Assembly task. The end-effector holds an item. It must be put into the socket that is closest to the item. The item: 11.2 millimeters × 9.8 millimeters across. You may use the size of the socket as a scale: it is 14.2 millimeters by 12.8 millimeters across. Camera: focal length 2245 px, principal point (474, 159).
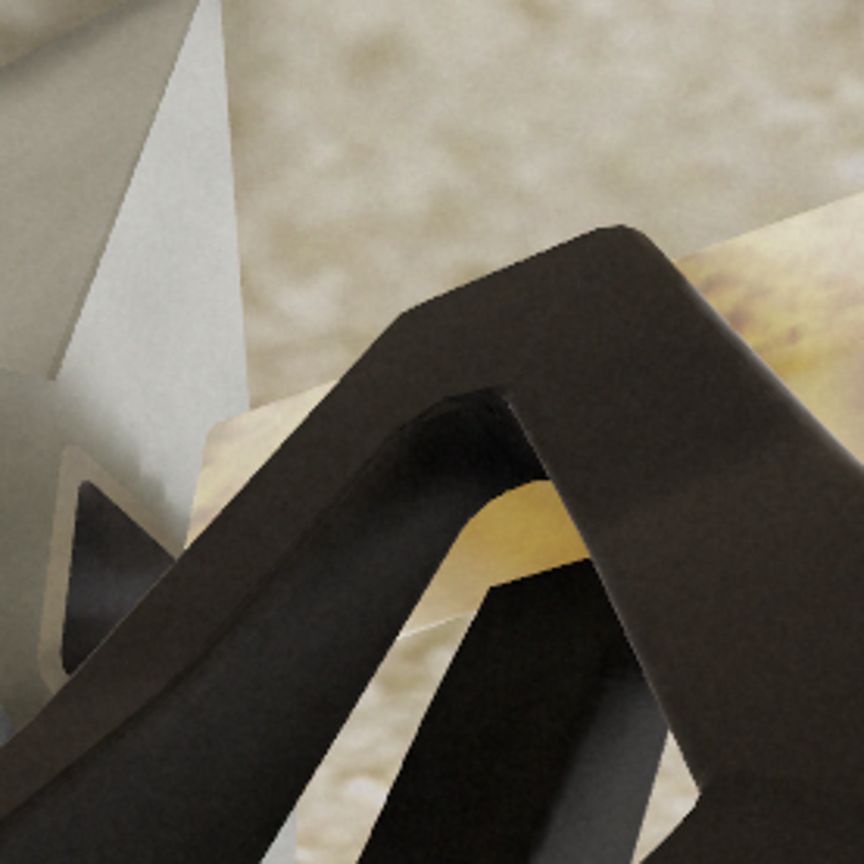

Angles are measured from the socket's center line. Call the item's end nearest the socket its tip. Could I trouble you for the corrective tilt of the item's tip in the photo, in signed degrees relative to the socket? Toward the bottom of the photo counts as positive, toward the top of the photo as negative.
+3°
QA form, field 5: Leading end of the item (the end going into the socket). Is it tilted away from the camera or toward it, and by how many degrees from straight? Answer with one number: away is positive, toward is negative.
5°
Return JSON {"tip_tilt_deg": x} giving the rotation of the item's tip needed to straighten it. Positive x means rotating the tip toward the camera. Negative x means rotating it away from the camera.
{"tip_tilt_deg": 5}
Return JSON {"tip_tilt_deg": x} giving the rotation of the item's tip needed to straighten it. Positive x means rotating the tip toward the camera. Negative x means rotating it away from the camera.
{"tip_tilt_deg": 5}
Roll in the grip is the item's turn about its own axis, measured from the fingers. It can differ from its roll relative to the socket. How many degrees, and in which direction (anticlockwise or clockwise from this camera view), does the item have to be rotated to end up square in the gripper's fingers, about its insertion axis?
9°, clockwise
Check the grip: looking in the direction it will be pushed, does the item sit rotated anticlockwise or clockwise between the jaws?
It sits rotated anticlockwise between the jaws.
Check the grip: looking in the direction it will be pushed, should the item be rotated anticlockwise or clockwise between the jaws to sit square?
It should be rotated clockwise between the jaws.
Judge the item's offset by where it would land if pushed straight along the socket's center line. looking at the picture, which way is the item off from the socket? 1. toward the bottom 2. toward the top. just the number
2
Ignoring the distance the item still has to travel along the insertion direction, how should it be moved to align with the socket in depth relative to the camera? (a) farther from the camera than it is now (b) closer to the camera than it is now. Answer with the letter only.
b
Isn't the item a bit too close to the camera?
No
